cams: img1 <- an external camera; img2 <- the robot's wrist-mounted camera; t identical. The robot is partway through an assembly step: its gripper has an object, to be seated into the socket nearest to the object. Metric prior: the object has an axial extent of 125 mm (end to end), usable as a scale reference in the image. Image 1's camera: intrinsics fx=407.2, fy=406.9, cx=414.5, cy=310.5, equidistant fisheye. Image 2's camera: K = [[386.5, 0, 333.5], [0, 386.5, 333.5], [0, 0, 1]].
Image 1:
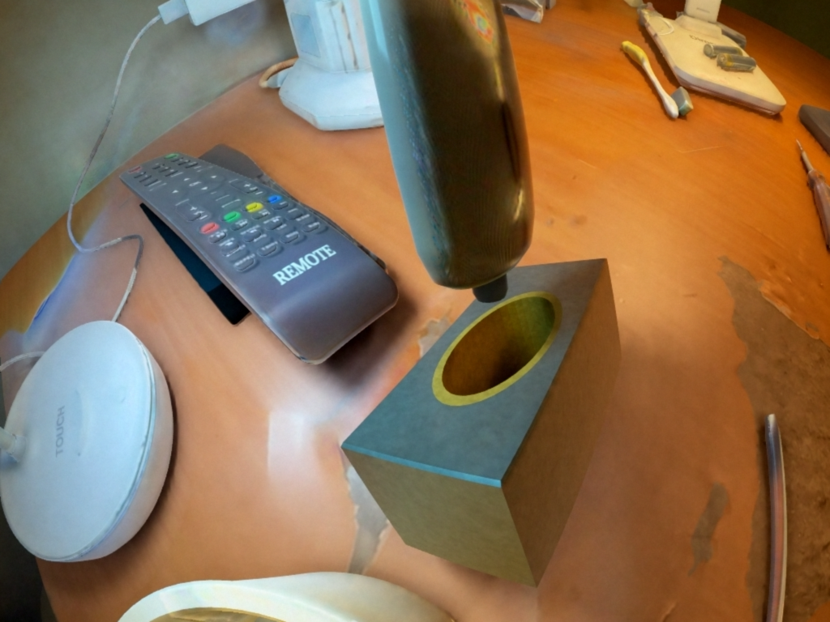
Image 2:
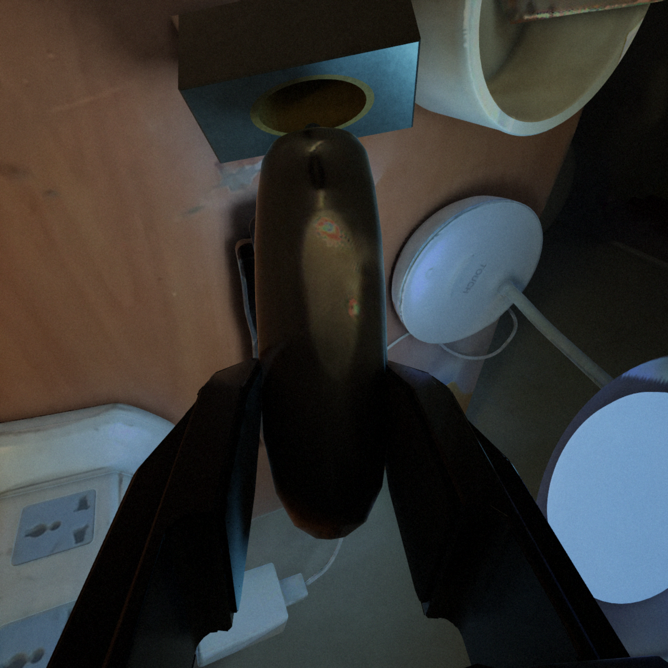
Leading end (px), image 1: (491, 296)
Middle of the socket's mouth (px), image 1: (502, 338)
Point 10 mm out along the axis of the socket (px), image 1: (489, 298)
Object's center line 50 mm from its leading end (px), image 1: (447, 48)
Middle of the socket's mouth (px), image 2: (312, 108)
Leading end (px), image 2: (313, 131)
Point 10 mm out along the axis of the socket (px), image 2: (315, 130)
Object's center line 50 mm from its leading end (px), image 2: (318, 246)
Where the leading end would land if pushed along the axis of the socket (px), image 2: (310, 108)
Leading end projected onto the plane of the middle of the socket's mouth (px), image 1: (503, 337)

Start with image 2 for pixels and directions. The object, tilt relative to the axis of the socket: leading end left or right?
Right

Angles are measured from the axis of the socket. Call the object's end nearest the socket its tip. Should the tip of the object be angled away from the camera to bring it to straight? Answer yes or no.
no

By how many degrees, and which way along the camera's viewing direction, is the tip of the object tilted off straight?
9° away from the camera

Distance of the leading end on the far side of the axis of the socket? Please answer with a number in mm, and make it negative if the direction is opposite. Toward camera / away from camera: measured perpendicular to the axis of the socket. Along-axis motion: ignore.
0

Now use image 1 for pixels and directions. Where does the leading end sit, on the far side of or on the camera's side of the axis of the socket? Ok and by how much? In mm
Far side, 1 mm
